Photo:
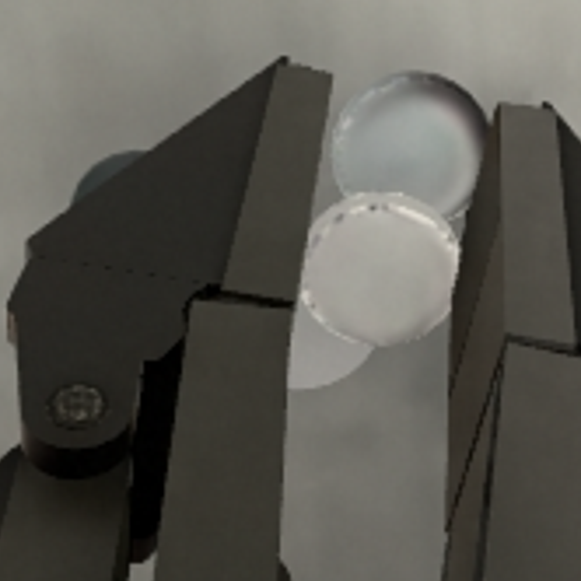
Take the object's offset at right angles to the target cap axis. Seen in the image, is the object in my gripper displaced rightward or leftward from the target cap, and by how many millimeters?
Leftward, 6.9 mm

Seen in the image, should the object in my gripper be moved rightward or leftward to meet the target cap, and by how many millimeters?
Rightward, 6.9 mm

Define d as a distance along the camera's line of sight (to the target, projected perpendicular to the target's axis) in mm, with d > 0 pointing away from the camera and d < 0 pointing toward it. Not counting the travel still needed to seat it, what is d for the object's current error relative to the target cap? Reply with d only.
11.0

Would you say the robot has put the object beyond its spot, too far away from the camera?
Yes
